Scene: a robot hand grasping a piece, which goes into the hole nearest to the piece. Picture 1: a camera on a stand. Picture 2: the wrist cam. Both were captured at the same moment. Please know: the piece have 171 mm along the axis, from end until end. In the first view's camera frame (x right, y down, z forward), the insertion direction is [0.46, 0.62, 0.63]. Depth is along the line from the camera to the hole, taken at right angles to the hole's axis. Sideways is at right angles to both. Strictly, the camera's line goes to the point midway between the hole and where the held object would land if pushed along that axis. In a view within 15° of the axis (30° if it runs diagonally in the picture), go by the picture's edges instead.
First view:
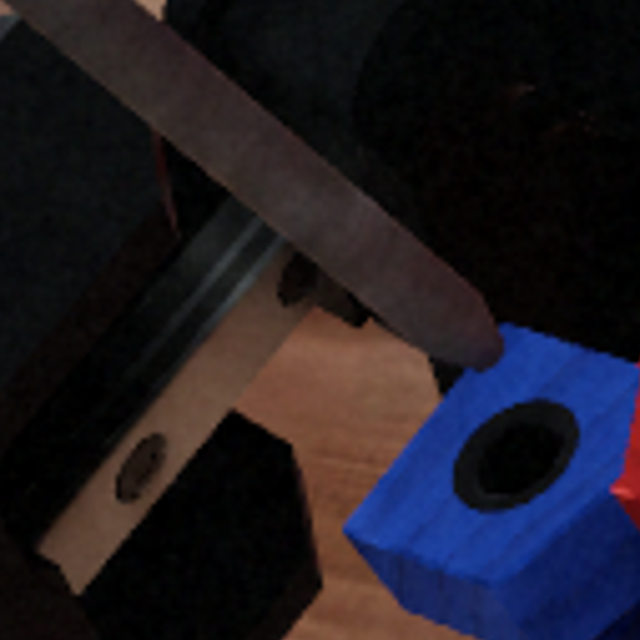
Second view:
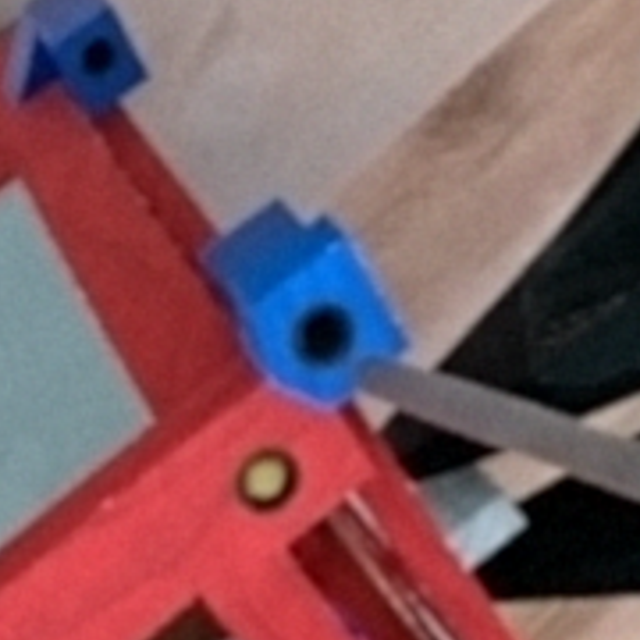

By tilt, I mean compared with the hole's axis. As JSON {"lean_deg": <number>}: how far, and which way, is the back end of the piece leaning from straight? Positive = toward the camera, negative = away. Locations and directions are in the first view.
{"lean_deg": -8}
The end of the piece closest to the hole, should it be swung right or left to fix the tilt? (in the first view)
It should be swung left.
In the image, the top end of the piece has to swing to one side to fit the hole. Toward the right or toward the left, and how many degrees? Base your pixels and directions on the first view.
Toward the right, 12°
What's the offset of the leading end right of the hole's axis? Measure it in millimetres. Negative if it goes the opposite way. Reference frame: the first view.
2.2
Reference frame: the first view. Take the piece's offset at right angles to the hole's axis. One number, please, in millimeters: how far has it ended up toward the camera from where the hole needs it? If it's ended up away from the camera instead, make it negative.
-2.2 mm
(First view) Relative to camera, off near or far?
Far
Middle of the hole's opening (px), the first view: (515, 455)
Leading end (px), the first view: (493, 358)
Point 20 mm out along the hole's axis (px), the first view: (343, 221)
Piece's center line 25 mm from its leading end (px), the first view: (179, 92)
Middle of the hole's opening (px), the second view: (323, 336)
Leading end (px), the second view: (359, 368)
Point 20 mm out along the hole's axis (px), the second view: (391, 414)
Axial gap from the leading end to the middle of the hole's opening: 4.8 mm
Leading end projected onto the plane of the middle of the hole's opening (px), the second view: (343, 351)
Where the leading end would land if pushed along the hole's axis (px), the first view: (532, 412)
